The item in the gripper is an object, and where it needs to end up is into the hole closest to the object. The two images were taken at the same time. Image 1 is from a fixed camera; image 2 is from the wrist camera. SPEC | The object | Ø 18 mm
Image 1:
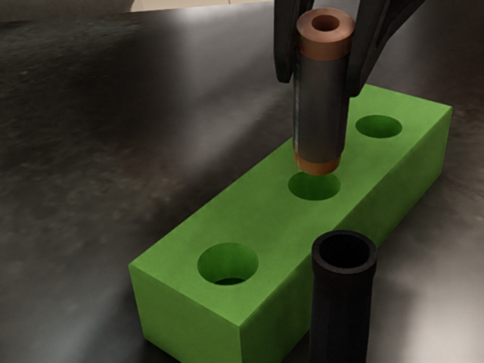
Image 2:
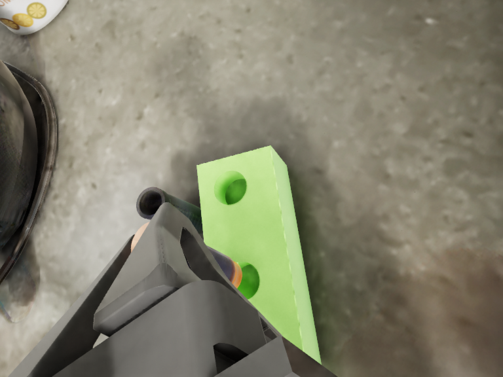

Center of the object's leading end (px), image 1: [317, 158]
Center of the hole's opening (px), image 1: [314, 184]
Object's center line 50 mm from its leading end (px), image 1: [324, 44]
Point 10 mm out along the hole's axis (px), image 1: [314, 162]
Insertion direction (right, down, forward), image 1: [0.05, 0.81, 0.58]
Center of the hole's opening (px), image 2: [241, 280]
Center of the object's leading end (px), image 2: [228, 277]
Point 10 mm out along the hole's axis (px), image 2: [234, 280]
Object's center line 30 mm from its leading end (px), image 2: [191, 261]
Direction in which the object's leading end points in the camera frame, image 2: [0.49, 0.41, 0.77]
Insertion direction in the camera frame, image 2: [0.33, 0.26, 0.91]
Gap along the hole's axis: 13 mm
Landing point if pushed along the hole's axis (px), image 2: [237, 278]
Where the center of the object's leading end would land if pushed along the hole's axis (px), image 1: [316, 188]
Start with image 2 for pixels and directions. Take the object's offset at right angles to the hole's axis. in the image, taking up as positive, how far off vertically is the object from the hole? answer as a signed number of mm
+1 mm
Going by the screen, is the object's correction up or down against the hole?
The correction is down on the screen.
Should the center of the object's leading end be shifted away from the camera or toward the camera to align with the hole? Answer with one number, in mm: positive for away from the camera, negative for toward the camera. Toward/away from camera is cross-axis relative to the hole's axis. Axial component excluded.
-2
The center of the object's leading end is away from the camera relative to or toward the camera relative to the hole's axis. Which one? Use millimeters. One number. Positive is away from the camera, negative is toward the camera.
2
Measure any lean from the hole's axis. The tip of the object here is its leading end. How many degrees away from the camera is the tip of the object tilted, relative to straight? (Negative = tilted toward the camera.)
-12°
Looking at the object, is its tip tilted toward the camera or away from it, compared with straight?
toward
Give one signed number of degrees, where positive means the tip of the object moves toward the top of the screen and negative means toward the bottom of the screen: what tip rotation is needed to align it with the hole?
9
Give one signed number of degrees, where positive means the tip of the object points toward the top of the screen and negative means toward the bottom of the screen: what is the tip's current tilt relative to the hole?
-9
